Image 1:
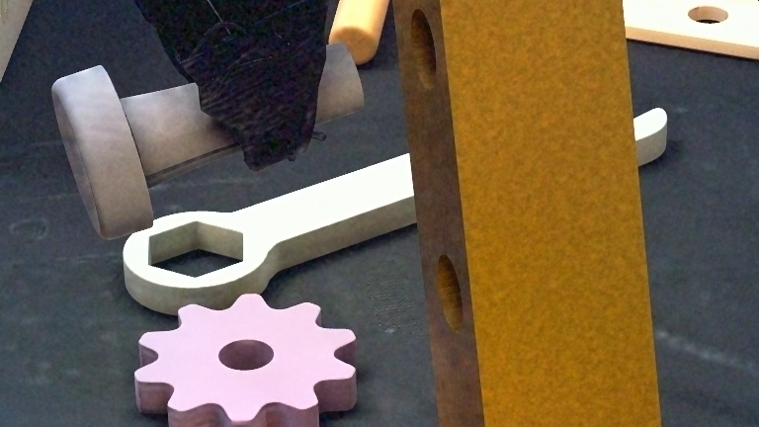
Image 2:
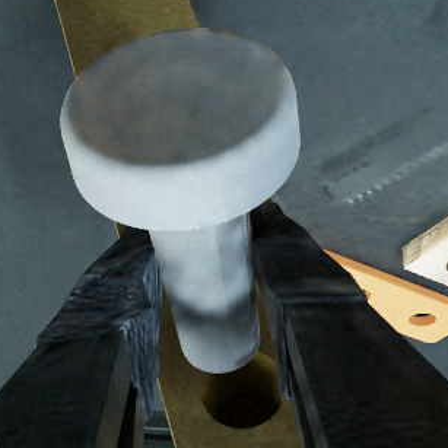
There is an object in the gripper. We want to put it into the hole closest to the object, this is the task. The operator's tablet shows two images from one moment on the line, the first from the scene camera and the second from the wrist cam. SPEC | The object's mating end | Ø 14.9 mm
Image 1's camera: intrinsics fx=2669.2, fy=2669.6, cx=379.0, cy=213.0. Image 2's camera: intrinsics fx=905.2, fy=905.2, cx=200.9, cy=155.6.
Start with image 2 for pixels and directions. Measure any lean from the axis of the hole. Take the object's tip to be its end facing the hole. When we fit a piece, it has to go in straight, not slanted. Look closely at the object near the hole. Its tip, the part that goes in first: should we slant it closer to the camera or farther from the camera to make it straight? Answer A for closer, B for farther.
B
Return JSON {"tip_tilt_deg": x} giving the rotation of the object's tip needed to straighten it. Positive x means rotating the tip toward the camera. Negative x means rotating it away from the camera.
{"tip_tilt_deg": -9}
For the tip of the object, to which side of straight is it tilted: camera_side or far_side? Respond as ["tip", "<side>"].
["tip", "camera_side"]
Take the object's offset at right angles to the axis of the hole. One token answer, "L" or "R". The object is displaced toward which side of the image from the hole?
L
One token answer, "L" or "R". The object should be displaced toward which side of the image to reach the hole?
R
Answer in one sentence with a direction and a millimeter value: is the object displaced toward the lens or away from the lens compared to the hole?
It is displaced 2.3 mm away from the lens.
